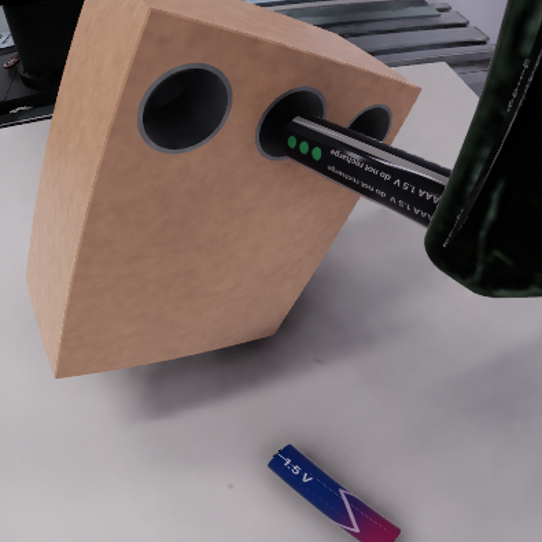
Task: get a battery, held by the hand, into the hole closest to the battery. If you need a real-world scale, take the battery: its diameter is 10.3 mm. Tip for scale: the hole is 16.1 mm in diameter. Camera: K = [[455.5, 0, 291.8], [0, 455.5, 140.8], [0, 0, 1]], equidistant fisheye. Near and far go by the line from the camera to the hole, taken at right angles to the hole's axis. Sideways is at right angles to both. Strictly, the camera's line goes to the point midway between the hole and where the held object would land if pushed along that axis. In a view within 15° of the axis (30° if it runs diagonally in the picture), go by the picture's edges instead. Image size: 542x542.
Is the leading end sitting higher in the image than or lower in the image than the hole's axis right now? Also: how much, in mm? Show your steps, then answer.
Leading end at [300, 136], hole at [292, 125]
Gap along the axis ≈ 3.5 mm
Pushed straight in, it lands at [290, 127]
Its miss has a component of 3.3 px toward the bottom of the picture
Scale that way ≈ 4.78 px/mm
Offset = 3.3 / 4.78 = 0.7 mm
Final answer: 0.7 mm lower
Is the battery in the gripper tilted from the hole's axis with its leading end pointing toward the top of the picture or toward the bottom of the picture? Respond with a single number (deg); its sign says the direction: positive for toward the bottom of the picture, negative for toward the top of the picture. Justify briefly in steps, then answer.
Leading end at [300, 136]
30 mm back along its center line: [420, 191]
If it were straight, that would be at [401, 232]
The difference has a component of 42.3 px toward the top of the picture
At about 6.05 px/mm, that's 42.3 / 6.05 = 7.0 mm
Its back end leans asin(7.0 / 30) = 13° that way, so its leading end points toward the bottom of the picture
Final answer: 13
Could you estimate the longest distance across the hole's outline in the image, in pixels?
77
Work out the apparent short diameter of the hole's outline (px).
50
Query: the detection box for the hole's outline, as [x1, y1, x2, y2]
[259, 91, 323, 157]
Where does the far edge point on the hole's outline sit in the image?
[309, 141]
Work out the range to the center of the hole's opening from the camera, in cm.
9.5 cm
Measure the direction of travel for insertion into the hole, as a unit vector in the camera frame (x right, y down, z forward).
[-0.56, -0.54, 0.63]
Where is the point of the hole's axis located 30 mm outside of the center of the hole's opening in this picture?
[389, 215]
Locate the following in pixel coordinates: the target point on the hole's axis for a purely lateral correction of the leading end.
[302, 134]
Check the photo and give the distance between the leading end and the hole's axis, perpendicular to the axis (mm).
0.7
